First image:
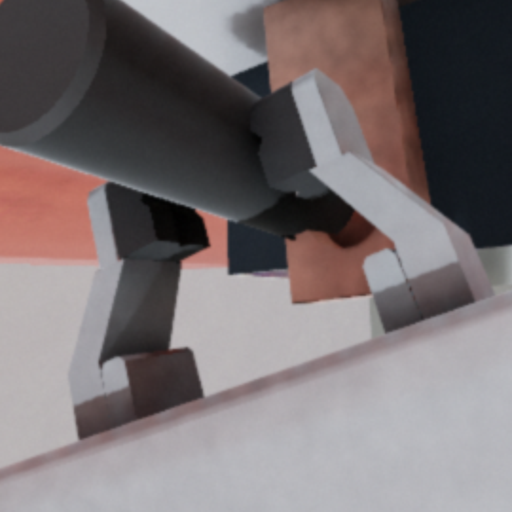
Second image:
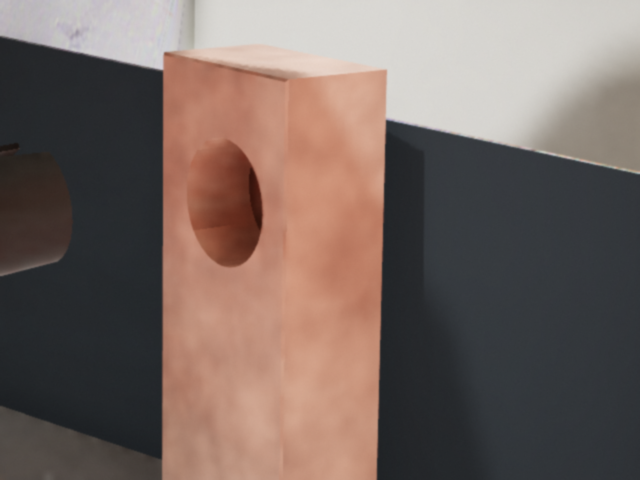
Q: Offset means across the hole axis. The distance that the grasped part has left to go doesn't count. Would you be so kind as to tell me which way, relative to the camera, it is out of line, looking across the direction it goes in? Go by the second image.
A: Away from the camera
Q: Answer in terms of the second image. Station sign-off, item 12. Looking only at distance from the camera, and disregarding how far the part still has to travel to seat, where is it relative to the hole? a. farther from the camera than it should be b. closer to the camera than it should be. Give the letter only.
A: a
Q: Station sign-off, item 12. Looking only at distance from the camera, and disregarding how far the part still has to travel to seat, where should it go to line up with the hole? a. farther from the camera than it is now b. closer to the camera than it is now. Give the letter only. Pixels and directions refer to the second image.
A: b
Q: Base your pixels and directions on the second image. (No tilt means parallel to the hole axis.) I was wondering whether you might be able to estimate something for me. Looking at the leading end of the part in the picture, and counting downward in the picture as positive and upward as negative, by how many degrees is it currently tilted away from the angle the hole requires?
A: -5°
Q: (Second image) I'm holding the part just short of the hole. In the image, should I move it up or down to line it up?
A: down
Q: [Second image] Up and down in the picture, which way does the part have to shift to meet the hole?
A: Down
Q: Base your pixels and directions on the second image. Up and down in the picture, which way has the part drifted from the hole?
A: Up
